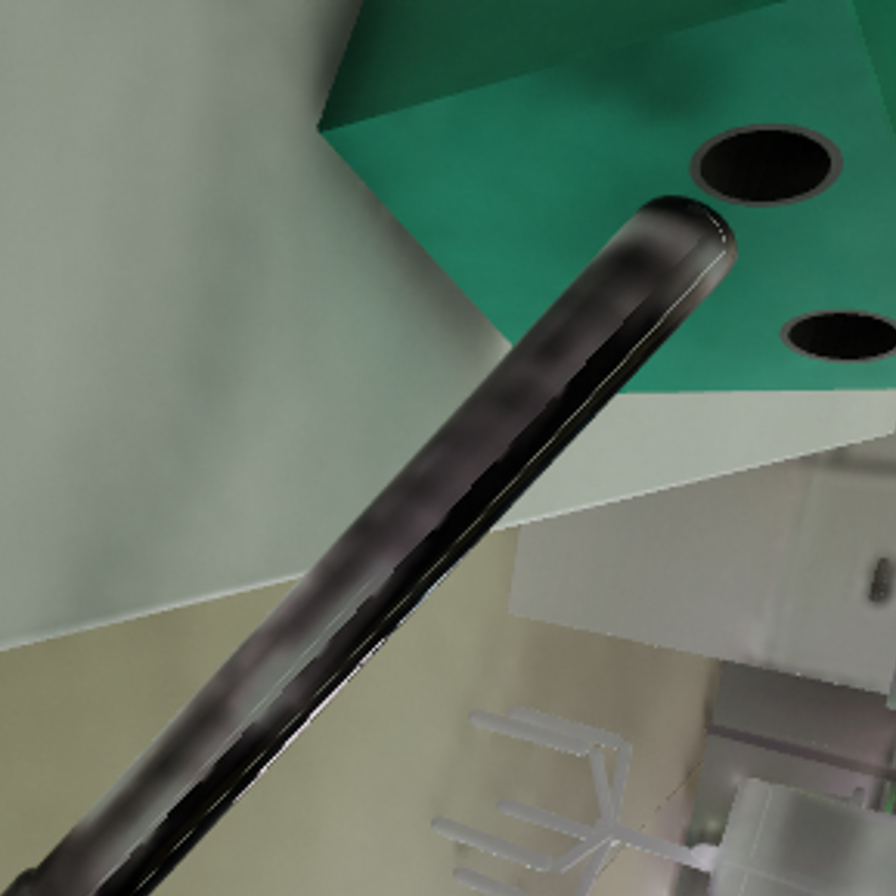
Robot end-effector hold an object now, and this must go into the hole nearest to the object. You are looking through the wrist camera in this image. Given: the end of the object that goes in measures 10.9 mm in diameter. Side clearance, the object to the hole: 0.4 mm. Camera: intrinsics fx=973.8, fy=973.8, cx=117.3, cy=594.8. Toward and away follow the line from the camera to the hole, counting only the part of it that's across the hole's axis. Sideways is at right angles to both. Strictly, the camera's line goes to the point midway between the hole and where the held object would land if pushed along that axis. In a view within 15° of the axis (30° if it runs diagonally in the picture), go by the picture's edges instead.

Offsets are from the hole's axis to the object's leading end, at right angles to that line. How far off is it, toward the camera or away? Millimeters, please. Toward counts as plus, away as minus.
+4.9 mm
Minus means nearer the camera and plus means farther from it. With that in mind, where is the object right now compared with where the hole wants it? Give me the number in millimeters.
-4.9 mm
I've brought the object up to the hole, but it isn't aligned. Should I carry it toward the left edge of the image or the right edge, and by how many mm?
The right edge, 4.3 mm
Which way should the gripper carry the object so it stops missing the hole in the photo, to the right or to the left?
It should carry it to the right.
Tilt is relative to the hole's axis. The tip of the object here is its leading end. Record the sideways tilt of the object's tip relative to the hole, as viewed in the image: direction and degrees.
Right, 24°
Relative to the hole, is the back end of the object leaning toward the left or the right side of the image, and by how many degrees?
Toward the left side, 24 degrees
